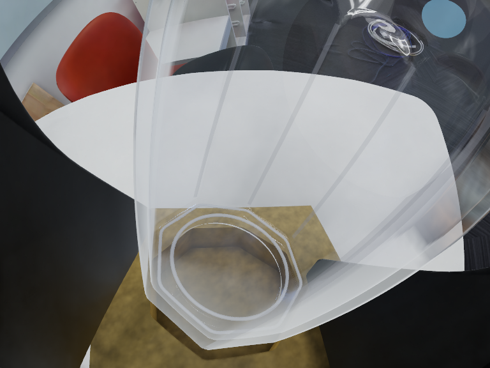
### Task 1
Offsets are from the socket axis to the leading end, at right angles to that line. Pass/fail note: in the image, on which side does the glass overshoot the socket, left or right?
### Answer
Left
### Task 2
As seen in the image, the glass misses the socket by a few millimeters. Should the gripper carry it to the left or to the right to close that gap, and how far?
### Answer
To the right, 0.9 mm
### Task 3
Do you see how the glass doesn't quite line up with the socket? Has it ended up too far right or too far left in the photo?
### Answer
It's ended up too far left.
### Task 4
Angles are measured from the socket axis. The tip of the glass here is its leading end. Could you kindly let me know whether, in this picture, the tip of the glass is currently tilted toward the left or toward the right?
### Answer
The tip is tilted toward the left.
